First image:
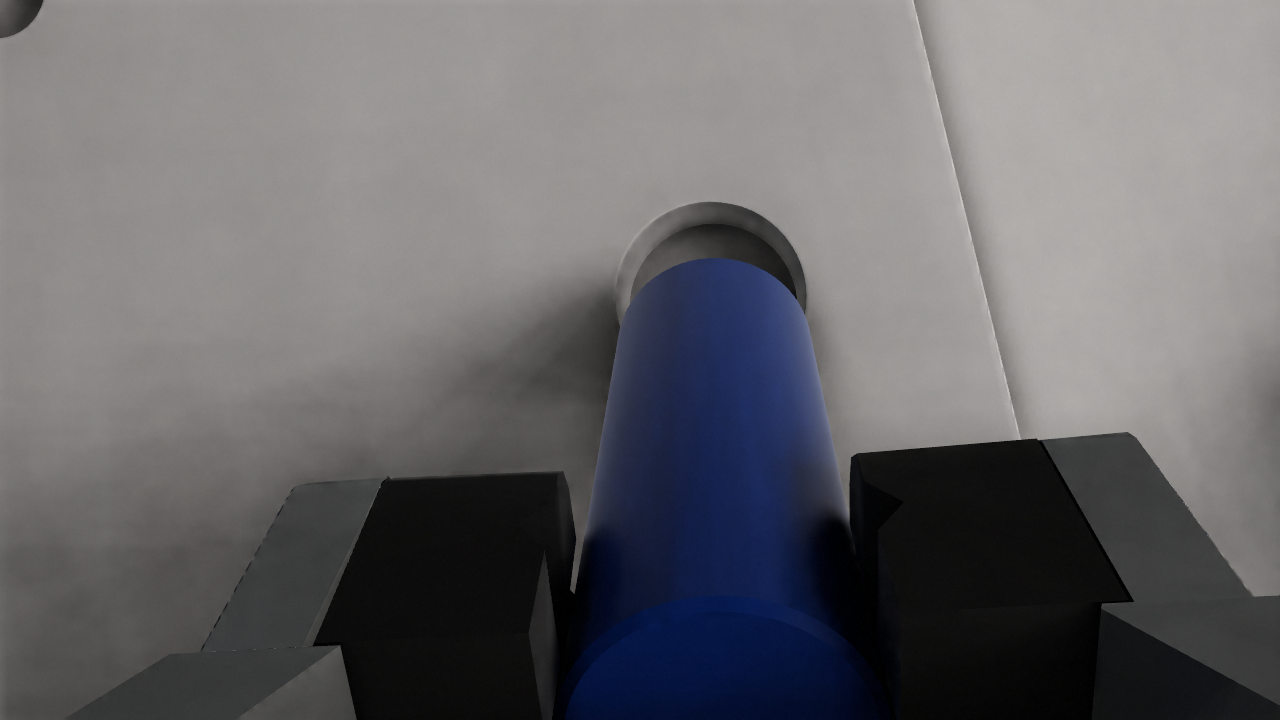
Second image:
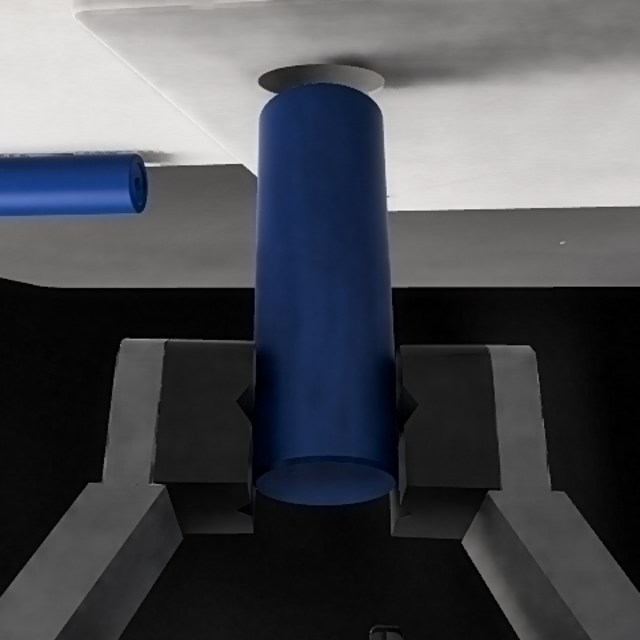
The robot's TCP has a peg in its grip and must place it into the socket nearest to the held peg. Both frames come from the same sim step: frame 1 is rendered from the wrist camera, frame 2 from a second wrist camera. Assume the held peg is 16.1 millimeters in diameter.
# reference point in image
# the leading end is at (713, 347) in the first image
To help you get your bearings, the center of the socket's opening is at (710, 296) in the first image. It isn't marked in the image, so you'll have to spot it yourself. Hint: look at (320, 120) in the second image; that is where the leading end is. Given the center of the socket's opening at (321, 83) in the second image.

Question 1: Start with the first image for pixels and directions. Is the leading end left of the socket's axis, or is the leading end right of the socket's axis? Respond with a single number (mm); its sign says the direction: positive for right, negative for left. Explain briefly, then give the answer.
Leading end at (713, 347), socket at (710, 296)
Gap along the axis ≈ 6.3 mm
Pushed straight in, it lands at (715, 350)
Its miss has a component of 4.9 px right
Scale that way ≈ 11.25 px/mm
Offset = 4.9 / 11.25 = 0.4 mm
Final answer: 0.4
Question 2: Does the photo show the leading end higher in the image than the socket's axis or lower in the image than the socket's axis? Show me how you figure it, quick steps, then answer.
Leading end at (713, 347), socket at (710, 296)
Gap along the axis ≈ 6.3 mm
Pushed straight in, it lands at (715, 350)
Its miss has a component of 53.8 px down in the image
Scale that way ≈ 11.22 px/mm
Offset = 53.8 / 11.22 = 4.8 mm
Final answer: lower
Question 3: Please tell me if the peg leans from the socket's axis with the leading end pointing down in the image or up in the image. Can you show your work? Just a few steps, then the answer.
Leading end at (713, 347)
30 mm back along its center line: (717, 534)
If it were straight, that would be at (705, 328)
The difference has a component of 207.9 px down in the image
At about 16.51 px/mm, that's 207.9 / 16.51 = 12.6 mm
Its rear end leans asin(12.6 / 30) = 25° that way, so its leading end points up in the image
Final answer: up
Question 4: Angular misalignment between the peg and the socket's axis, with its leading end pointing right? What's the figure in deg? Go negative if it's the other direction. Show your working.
Leading end at (713, 347)
30 mm back along its center line: (717, 534)
If it were straight, that would be at (705, 328)
The difference has a component of 10.6 px right
At about 16.51 px/mm, that's 10.6 / 16.51 = 0.6 mm
Its rear end leans asin(0.6 / 30) = 1° that way, so its leading end points left
Final answer: -1
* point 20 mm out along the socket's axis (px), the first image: (704, 274)
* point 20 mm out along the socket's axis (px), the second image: (321, 230)
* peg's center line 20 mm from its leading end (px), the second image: (322, 253)
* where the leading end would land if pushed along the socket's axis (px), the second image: (321, 73)
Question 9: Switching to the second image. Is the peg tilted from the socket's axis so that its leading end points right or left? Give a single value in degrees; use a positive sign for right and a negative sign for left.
-1
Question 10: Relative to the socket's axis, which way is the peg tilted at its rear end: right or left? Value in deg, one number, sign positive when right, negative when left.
1
